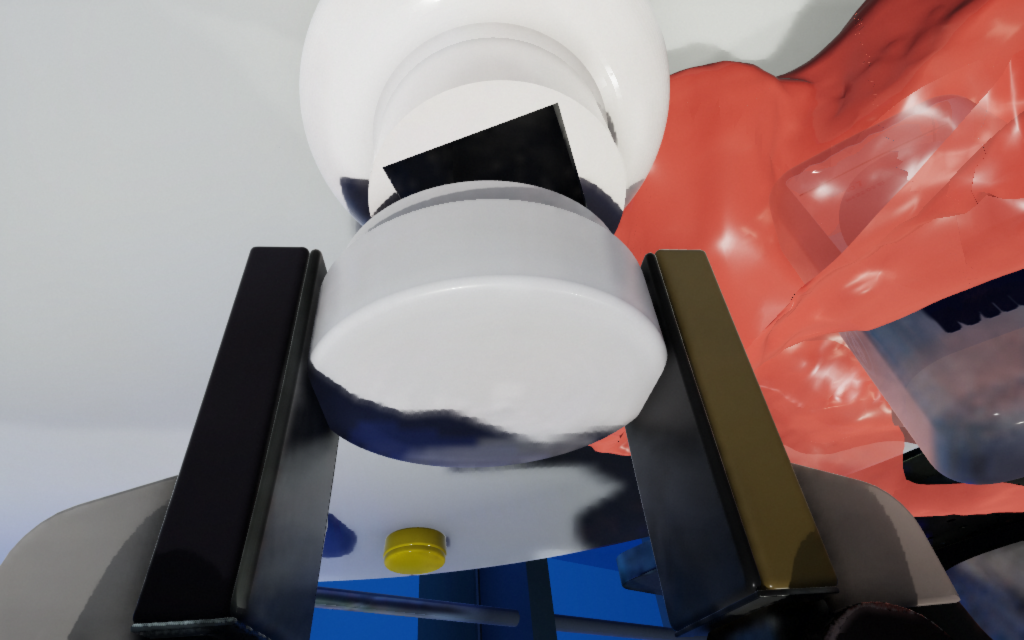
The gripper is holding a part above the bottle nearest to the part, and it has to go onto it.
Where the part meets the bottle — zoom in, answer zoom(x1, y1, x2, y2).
zoom(330, 0, 870, 540)
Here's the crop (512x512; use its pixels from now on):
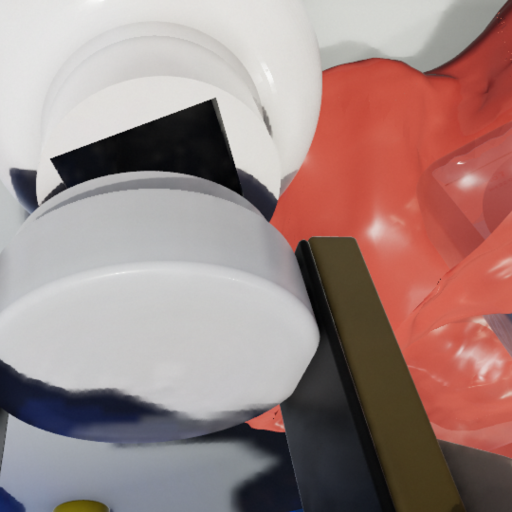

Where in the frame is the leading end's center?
[145, 278]

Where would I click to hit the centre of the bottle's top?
[160, 199]

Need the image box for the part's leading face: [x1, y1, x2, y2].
[8, 171, 276, 349]

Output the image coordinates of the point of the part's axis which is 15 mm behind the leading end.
[152, 374]

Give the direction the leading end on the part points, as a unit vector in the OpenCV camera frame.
[-0.08, -0.79, 0.60]

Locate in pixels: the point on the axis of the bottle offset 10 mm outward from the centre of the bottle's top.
[166, 247]

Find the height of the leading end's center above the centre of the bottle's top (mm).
5 mm

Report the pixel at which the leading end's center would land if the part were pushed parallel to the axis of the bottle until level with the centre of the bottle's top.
[144, 254]

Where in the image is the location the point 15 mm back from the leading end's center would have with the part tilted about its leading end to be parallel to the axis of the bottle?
[151, 365]

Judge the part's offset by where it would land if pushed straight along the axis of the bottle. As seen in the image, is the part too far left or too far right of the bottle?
Too far left

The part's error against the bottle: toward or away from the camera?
Away

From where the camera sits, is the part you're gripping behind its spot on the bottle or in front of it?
Behind

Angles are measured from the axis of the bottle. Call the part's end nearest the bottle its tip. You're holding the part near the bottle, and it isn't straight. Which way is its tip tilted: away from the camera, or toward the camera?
toward

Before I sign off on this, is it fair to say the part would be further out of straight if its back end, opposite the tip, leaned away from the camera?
Yes

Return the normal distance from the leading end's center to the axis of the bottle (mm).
9 mm

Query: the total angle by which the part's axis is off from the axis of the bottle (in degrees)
7 degrees
